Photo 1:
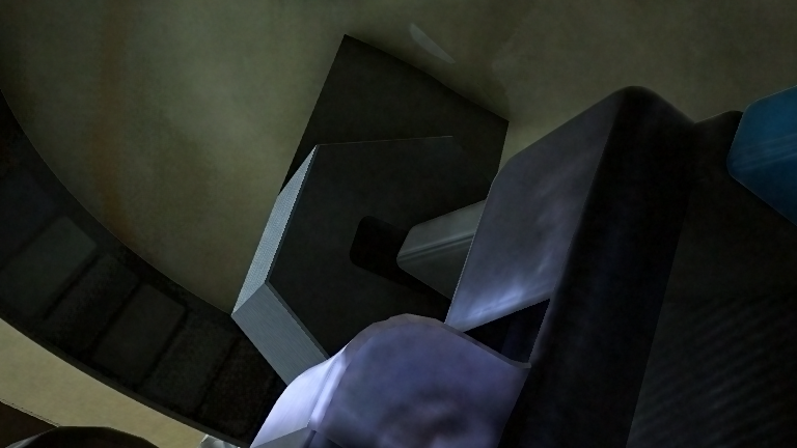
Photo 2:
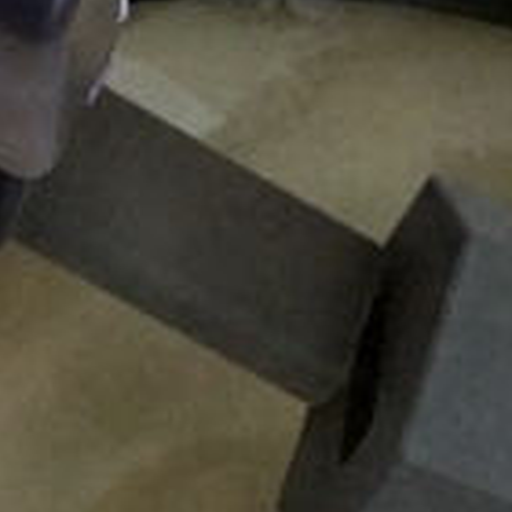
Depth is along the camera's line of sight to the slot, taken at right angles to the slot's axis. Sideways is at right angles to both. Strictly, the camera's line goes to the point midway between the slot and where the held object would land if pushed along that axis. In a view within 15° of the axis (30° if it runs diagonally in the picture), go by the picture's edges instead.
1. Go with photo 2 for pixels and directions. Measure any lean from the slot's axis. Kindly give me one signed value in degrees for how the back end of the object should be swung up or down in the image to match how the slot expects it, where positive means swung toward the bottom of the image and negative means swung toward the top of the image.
+7.7°
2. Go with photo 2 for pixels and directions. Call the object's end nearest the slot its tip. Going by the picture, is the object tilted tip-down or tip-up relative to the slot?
tip-down
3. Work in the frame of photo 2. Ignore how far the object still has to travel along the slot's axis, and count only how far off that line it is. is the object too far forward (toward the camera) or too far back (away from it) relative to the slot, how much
too far back, 3.6 mm
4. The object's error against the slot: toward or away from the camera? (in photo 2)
Away
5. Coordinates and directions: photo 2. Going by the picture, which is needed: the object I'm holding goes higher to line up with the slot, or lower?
lower
